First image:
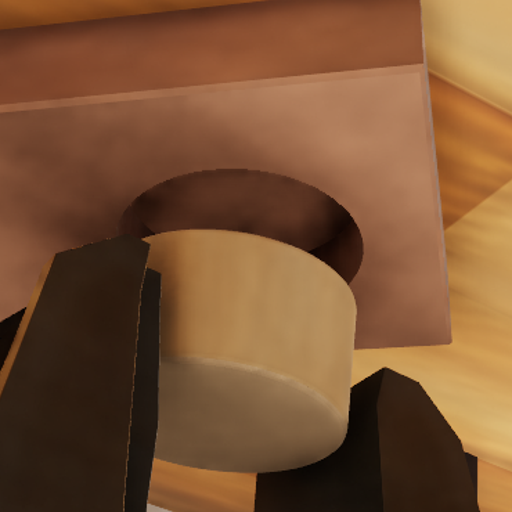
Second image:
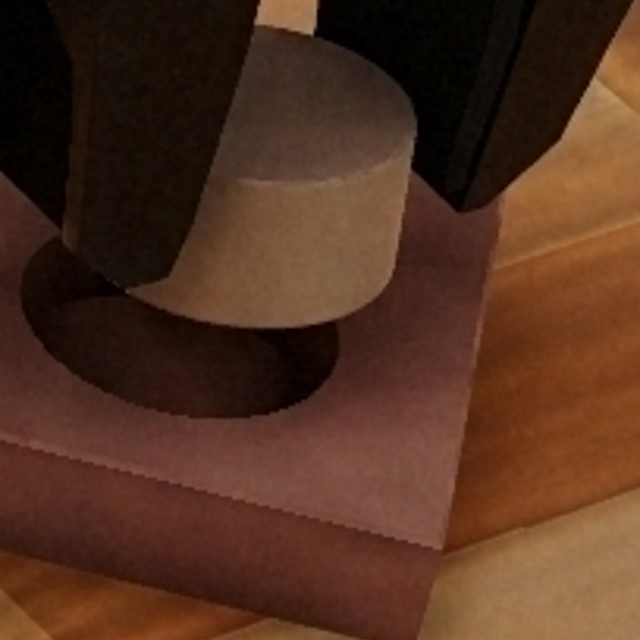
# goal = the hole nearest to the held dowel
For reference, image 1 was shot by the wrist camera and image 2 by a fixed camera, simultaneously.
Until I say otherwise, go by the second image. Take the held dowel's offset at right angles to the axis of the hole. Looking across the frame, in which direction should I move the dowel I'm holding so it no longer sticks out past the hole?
To the left.

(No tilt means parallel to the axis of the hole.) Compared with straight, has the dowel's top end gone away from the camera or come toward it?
Away

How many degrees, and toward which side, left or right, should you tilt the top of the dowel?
5 degrees, right

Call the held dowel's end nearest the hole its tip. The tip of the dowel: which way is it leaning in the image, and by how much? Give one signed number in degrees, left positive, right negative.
-5°

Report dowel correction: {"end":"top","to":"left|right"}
{"end":"top","to":"right"}
